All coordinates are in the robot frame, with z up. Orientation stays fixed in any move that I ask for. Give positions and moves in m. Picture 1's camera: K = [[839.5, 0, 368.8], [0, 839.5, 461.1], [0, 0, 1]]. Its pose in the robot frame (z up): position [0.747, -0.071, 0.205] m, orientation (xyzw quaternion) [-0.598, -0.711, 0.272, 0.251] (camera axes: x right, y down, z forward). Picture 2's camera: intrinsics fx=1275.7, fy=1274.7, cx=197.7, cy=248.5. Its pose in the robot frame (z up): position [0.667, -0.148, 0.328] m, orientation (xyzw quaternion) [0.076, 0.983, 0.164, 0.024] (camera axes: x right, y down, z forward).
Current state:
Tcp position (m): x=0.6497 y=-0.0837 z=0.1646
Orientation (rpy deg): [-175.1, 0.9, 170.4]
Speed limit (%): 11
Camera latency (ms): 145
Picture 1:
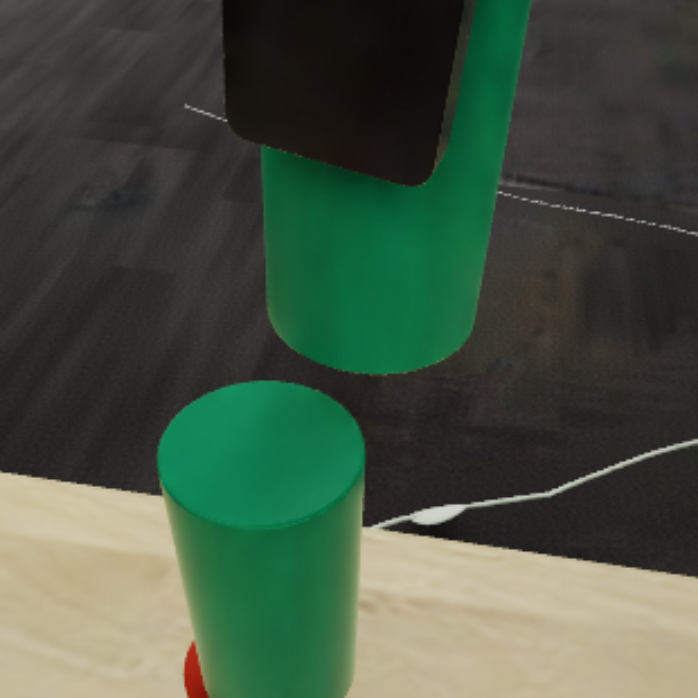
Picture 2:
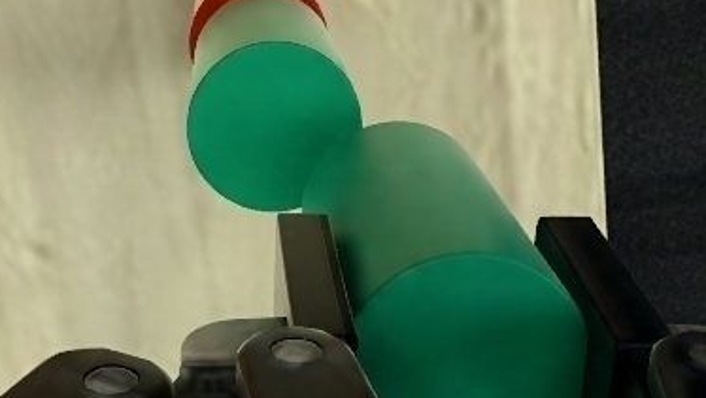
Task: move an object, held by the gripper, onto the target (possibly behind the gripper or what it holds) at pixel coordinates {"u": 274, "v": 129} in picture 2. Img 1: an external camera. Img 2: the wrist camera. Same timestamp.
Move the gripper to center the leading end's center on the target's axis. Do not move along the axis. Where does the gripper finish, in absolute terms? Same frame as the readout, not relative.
x=0.6666 y=-0.0963 z=0.1646
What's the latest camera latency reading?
145 ms
